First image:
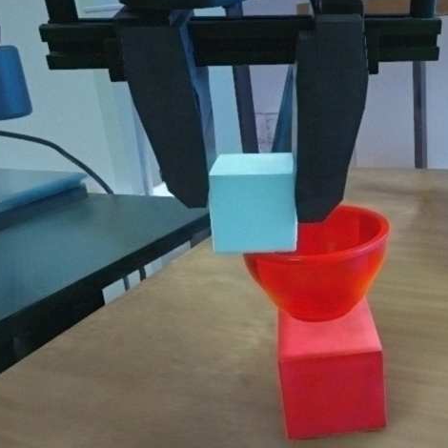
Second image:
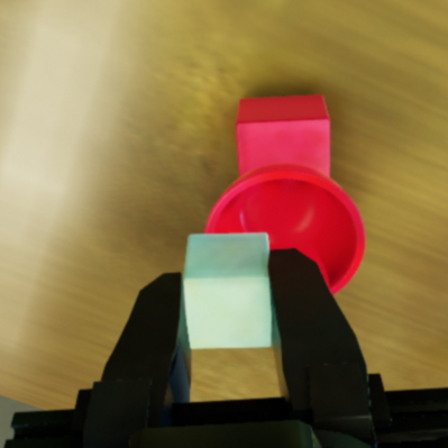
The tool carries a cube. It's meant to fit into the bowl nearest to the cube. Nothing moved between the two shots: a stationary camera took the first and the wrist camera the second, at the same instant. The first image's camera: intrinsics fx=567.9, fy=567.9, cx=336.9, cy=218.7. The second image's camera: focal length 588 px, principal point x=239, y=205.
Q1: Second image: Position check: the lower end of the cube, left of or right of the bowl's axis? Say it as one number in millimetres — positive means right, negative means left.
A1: -16.1
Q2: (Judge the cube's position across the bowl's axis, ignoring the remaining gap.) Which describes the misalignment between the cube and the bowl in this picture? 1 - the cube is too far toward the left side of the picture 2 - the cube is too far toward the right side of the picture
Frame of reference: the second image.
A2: 1
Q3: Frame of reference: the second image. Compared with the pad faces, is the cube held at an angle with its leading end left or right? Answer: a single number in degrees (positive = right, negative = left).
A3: 0
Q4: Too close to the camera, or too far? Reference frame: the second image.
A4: Too far.
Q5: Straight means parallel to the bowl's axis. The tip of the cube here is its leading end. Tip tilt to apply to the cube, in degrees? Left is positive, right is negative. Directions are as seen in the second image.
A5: -3°
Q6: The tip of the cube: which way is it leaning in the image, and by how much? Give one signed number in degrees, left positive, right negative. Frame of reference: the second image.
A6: 3°
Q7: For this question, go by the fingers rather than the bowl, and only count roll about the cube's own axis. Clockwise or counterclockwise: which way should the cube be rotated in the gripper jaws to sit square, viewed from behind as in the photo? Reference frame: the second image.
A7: Counterclockwise
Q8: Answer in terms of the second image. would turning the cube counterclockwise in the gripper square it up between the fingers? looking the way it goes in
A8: yes
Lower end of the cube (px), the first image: x=258, y=238
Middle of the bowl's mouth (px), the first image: x=313, y=228
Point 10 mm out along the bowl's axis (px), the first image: x=310, y=197
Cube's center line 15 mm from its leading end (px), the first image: x=255, y=190
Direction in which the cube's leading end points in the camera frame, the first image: [0.01, 0.94, 0.34]
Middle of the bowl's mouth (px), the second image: x=284, y=244
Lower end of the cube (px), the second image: x=228, y=266
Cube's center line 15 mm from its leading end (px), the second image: x=228, y=296
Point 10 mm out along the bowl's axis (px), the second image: x=285, y=263
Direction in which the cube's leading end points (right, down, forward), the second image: [-0.01, -0.46, 0.89]
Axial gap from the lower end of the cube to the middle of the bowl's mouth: 0.9 mm
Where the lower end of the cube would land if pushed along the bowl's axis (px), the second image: x=229, y=264
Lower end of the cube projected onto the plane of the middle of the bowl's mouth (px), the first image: x=258, y=241
